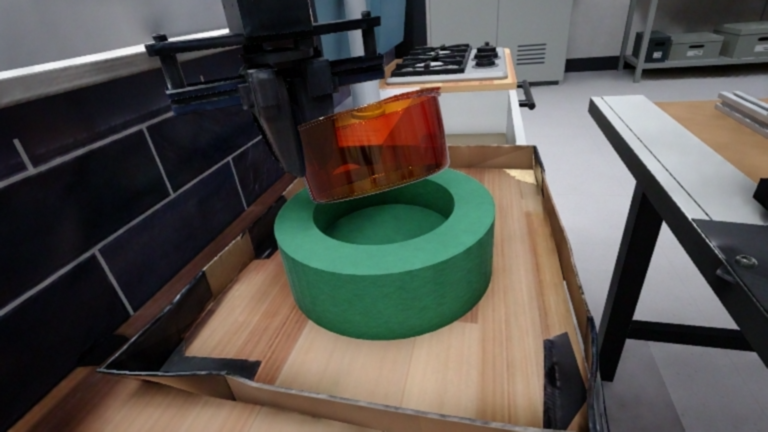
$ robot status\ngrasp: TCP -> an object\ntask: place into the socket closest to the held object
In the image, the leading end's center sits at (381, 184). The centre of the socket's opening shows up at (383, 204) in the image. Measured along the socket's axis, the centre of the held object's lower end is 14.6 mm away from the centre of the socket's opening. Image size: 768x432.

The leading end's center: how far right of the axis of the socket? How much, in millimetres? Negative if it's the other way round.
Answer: 0
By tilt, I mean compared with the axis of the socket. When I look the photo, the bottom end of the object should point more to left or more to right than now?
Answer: left
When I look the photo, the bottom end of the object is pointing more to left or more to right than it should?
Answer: right
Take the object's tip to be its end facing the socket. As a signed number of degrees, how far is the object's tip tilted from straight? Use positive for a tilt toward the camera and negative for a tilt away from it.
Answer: +20°
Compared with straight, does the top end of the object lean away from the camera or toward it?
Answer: away
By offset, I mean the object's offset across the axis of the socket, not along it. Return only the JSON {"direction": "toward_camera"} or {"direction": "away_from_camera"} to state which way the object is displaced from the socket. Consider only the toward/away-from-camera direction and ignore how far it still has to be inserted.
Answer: {"direction": "toward_camera"}
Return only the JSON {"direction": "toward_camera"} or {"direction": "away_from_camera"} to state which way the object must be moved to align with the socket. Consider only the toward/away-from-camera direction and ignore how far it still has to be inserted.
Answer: {"direction": "away_from_camera"}
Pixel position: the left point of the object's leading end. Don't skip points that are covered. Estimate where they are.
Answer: (314, 201)
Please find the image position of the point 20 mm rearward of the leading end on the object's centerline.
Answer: (371, 148)
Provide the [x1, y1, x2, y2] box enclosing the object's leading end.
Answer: [313, 165, 450, 204]
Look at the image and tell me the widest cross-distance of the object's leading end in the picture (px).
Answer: 141
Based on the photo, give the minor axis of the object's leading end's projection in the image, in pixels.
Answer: 14
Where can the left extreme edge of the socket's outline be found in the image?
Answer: (312, 212)
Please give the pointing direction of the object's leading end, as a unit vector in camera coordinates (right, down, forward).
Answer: [0.26, 0.95, 0.18]
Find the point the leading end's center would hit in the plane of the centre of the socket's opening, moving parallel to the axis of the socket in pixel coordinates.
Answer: (383, 206)
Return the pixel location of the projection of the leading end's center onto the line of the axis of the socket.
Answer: (380, 181)
